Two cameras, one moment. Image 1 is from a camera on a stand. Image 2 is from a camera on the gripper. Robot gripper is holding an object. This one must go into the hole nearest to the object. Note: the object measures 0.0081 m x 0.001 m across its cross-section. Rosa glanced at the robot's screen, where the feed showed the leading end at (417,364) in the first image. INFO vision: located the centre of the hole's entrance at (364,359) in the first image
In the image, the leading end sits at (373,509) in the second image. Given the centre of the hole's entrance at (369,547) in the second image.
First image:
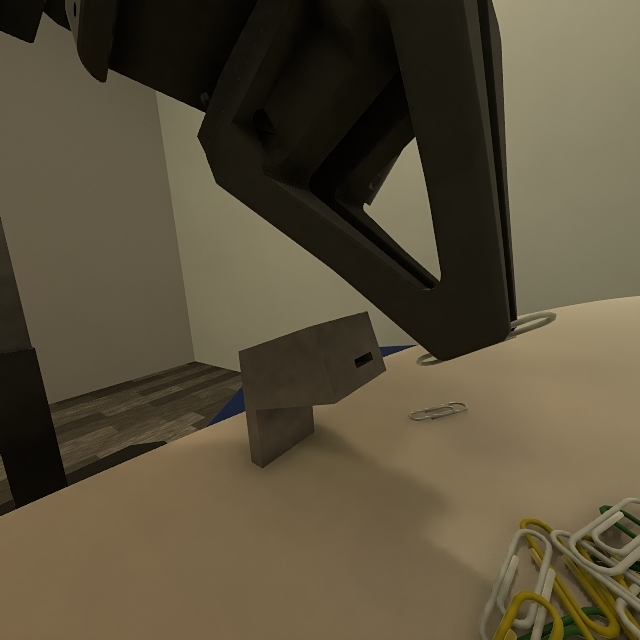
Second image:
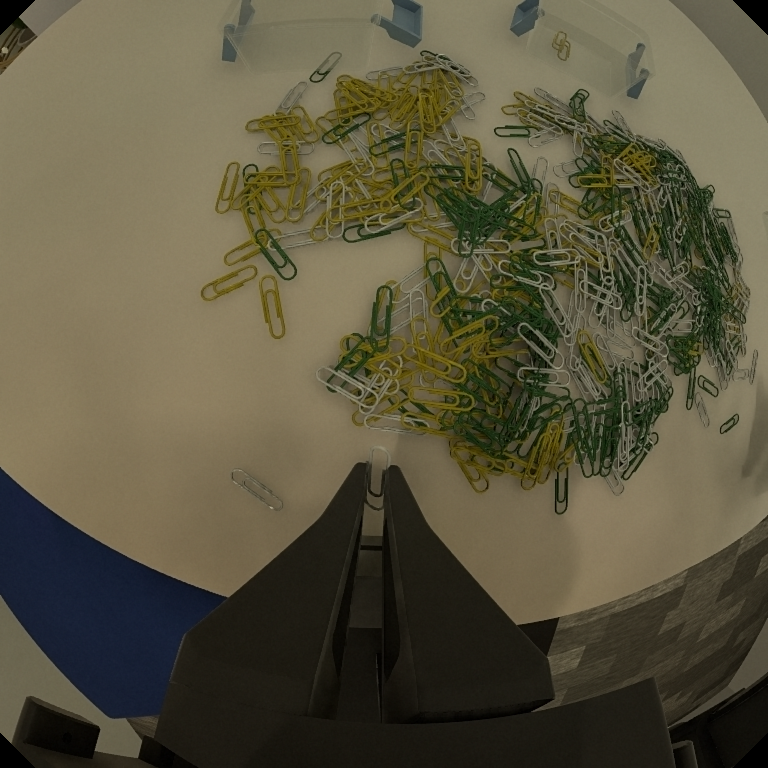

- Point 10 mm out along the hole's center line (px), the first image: (394,353)
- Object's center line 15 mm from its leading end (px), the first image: (478,342)
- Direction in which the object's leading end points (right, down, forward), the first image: [-0.65, 0.41, 0.64]
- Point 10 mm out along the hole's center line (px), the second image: (370,528)
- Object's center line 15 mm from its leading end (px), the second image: (376,479)
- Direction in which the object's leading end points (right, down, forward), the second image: [-0.07, 0.85, 0.52]
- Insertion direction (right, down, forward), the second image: [-0.07, 0.93, 0.36]
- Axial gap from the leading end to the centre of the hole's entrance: 15.8 mm
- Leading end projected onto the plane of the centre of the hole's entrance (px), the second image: (371,540)
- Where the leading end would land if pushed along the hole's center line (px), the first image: (366,372)

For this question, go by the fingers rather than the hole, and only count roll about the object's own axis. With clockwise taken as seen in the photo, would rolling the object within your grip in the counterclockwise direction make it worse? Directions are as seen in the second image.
No

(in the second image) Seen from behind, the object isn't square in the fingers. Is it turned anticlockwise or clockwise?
clockwise

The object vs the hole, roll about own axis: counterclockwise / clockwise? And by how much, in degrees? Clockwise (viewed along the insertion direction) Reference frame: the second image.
25 deg clockwise

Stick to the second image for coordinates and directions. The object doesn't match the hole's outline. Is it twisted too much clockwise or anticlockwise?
clockwise

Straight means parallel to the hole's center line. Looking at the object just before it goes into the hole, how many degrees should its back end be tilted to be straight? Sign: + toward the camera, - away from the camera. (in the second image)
-10°

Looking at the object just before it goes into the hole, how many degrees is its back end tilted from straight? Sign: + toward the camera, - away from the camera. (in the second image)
+10°

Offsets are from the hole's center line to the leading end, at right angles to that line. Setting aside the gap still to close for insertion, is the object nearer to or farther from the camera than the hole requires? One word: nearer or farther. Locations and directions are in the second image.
farther

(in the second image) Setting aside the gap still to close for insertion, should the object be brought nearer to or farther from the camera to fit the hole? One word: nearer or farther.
nearer

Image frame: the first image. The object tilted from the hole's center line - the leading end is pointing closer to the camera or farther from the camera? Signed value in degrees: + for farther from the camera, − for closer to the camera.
1
